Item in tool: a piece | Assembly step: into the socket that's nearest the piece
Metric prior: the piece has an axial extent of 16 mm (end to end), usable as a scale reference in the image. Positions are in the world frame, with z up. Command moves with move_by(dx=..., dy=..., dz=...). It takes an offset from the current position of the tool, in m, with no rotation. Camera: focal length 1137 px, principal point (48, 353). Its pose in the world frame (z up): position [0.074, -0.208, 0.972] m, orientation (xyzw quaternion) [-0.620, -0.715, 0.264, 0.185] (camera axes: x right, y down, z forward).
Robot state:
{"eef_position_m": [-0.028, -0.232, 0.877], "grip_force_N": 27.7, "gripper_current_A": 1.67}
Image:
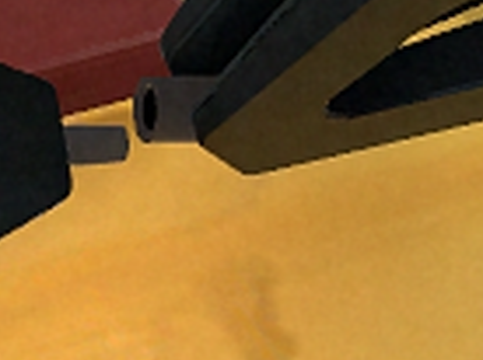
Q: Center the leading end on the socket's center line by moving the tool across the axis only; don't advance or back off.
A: move_by(dx=-0.004, dy=-0.001, dz=0.002)
